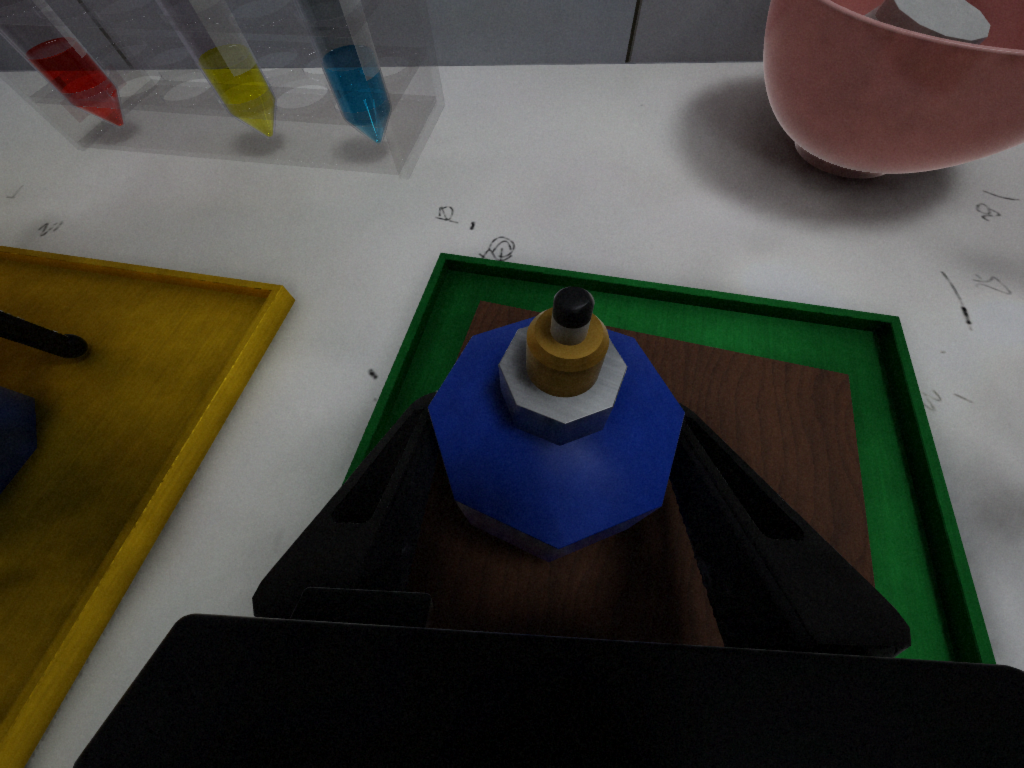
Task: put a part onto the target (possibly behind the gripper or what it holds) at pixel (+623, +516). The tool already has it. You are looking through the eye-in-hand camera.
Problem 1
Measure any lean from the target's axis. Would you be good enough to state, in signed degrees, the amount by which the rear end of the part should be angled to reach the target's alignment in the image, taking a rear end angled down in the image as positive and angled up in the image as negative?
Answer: +3°
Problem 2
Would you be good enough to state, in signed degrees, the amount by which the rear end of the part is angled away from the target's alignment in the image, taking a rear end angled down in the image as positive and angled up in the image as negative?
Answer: -3°
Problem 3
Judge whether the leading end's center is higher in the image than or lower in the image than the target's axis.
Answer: Higher
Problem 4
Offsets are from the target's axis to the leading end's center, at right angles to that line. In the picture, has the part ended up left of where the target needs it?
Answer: Yes
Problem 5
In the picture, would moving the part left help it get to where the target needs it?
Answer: No
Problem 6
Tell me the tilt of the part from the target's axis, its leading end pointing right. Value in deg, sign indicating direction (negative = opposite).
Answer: -1
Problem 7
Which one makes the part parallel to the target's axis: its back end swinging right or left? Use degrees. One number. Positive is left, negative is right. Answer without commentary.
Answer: +1
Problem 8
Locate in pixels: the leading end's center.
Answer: (547, 452)
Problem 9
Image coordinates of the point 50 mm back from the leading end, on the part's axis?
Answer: (560, 379)
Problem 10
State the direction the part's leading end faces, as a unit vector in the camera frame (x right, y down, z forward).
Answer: [0.02, 0.50, 0.87]
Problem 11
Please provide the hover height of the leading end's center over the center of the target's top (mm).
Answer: 5.1 mm
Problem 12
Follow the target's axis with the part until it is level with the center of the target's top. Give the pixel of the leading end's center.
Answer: (546, 456)
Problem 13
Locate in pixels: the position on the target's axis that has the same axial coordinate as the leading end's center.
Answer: (627, 514)
